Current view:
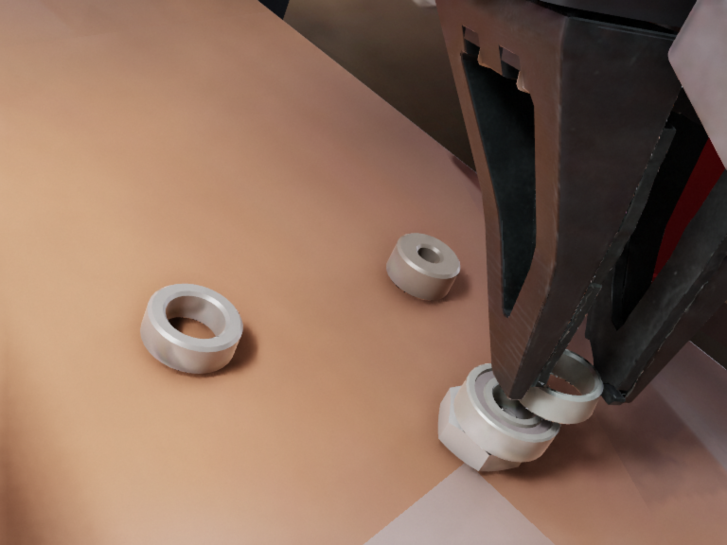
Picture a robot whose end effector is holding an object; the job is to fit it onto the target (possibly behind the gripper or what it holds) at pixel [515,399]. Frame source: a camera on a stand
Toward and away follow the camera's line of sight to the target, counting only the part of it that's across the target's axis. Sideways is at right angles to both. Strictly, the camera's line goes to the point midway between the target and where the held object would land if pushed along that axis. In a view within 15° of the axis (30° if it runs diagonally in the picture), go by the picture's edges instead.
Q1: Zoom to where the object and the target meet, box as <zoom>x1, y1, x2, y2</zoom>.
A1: <zoom>370, 265, 650, 545</zoom>
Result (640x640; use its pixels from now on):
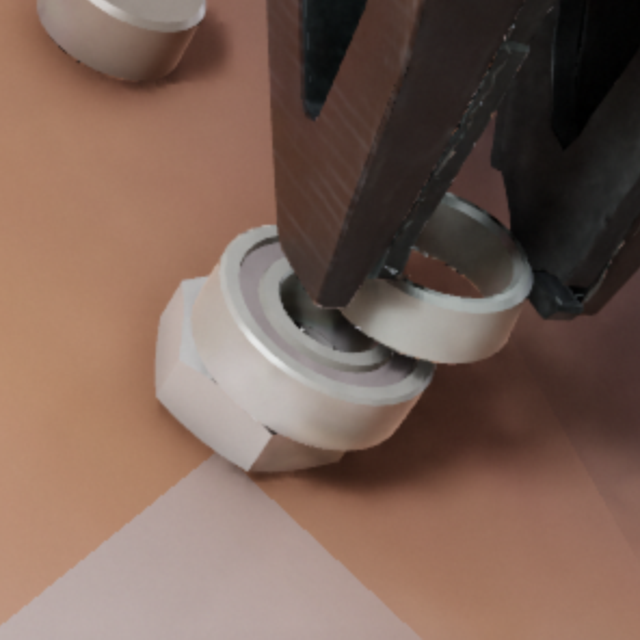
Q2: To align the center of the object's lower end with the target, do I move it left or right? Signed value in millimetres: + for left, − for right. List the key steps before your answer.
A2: Lower end at (414, 301), target at (331, 307)
Gap along the axis ≈ 2.7 mm
Pushed straight on, it lands at (400, 321)
Its miss has a component of 65.7 px right
Scale that way ≈ 11.31 px/mm
Offset = 65.7 / 11.31 = 5.8 mm
Answer: 5.8
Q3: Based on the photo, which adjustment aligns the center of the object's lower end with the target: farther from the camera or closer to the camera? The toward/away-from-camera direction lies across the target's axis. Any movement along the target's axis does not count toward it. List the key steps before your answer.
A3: Lower end at (414, 301), target at (331, 307)
Gap along the axis ≈ 2.7 mm
Pushed straight on, it lands at (400, 321)
Its miss has a component of 26.4 px farther from the camera
Scale that way ≈ 6.62 px/mm
Offset = 26.4 / 6.62 = 4.0 mm
Answer: Closer
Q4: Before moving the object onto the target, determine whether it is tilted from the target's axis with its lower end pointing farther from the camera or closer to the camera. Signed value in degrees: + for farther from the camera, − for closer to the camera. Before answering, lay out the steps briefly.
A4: If it were straight, the object would be seen about 54° from end-on
It's seen about 55° from end-on
Its top leans 55 - 54 = 1° farther from the camera, so its lower end points closer to the camera
Answer: -1
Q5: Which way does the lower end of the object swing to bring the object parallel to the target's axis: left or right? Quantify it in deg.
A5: Left, 8°
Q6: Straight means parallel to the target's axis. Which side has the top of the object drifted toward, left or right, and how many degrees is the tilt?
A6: Left, 8°
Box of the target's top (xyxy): [221, 221, 440, 400]
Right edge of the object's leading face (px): (504, 346)
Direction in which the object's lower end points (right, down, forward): [-0.23, 0.82, 0.52]
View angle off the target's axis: 53°
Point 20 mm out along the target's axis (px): (432, 149)
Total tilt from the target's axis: 8°
